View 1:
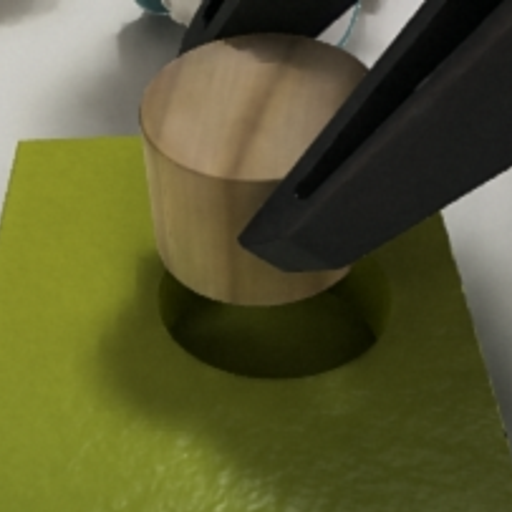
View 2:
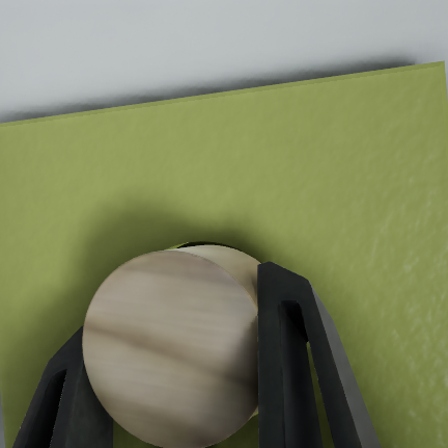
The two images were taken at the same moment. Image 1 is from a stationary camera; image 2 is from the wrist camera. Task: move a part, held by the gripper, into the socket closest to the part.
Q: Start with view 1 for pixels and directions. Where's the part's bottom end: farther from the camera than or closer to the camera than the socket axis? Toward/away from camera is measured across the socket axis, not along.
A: farther
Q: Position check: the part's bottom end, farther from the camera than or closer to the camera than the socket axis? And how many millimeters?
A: farther, 3.6 mm
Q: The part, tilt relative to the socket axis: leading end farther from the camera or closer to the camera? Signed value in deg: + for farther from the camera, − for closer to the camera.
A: 5
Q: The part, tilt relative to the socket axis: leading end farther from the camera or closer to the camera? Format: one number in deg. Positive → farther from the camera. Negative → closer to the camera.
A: 5
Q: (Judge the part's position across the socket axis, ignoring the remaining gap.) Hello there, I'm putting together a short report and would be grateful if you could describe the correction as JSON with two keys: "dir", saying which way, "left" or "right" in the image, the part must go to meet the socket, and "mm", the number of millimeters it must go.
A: {"dir": "right", "mm": 2.5}
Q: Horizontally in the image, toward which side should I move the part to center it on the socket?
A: The right.
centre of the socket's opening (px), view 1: (273, 293)
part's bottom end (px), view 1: (260, 230)
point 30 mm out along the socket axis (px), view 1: (283, 113)
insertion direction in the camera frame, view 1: [0.05, 0.61, 0.79]
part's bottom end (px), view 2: (211, 330)
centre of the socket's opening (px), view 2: (203, 333)
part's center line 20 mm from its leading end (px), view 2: (173, 348)
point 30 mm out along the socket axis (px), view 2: (159, 367)
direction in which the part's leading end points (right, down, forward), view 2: [0.43, -0.02, 0.90]
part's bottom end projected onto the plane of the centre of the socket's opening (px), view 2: (221, 322)
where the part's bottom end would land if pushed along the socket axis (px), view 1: (258, 278)
